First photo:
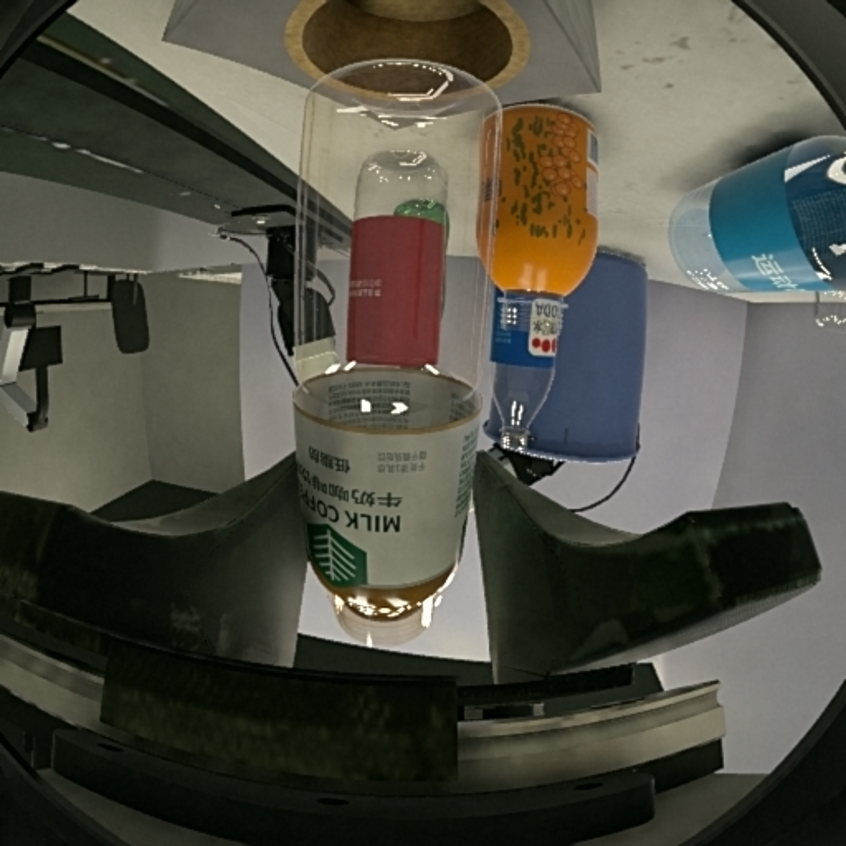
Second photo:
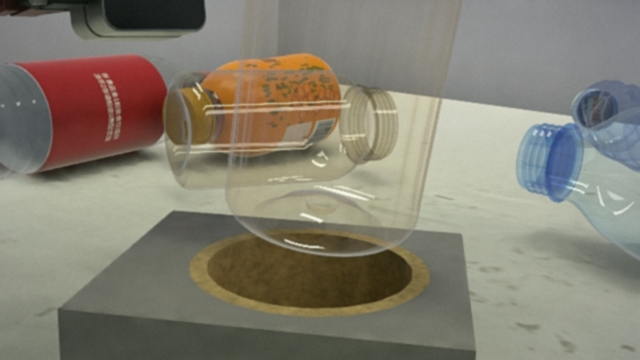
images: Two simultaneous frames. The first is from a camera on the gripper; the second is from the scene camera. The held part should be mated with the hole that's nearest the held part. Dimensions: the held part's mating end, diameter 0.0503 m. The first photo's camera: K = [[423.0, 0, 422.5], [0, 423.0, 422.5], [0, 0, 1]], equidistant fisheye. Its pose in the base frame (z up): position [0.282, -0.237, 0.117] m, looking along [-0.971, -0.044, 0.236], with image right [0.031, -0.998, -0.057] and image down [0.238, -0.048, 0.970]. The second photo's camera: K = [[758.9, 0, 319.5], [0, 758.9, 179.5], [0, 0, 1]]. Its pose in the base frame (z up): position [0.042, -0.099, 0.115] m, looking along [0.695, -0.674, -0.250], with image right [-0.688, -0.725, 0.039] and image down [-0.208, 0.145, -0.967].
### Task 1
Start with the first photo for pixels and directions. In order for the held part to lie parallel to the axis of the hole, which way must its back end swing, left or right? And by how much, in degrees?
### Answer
Left, 1°
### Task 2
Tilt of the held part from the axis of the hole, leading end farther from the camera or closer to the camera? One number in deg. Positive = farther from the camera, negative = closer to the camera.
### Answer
-9
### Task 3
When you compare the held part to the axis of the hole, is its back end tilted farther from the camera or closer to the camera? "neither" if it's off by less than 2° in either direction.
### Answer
Farther
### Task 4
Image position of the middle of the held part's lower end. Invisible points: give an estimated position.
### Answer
(404, 89)
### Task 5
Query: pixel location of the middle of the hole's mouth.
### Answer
(406, 48)
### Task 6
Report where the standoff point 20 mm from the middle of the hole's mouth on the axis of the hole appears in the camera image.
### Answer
(401, 107)
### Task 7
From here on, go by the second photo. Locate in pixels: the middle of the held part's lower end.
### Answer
(318, 222)
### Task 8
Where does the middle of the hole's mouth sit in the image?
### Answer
(310, 265)
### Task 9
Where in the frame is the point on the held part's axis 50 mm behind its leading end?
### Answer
(348, 33)
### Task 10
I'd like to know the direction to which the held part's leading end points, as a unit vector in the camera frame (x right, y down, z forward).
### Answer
[-0.14, 0.93, 0.35]
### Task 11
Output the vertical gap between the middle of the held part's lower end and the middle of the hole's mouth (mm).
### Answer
12.9 mm
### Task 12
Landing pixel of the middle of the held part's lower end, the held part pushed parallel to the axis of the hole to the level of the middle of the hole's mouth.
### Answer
(316, 268)
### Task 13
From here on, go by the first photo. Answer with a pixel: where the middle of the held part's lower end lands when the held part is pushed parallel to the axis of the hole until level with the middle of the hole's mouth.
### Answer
(407, 53)
